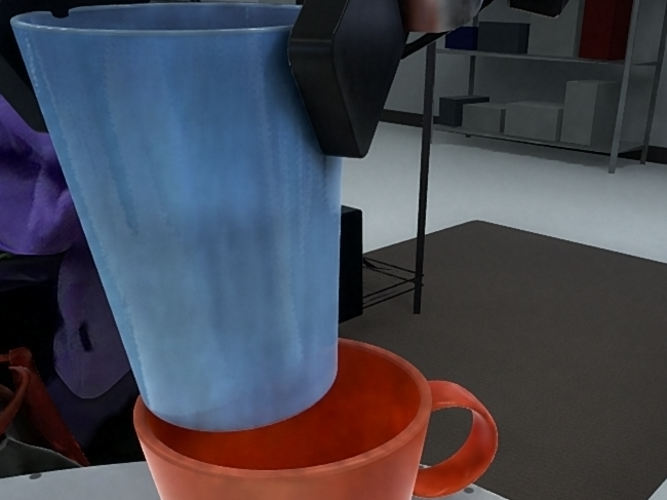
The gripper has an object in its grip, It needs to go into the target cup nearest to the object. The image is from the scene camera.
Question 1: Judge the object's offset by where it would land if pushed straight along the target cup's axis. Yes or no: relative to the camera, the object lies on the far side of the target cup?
Yes
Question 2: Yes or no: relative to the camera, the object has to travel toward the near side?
Yes
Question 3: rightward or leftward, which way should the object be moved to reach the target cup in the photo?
rightward
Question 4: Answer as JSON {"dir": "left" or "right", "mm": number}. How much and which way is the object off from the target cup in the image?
{"dir": "left", "mm": 9}
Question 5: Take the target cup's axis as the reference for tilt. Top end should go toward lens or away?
away
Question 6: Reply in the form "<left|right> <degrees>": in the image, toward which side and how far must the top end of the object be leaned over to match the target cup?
right 3
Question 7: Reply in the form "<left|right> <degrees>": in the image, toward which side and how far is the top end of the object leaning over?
left 3
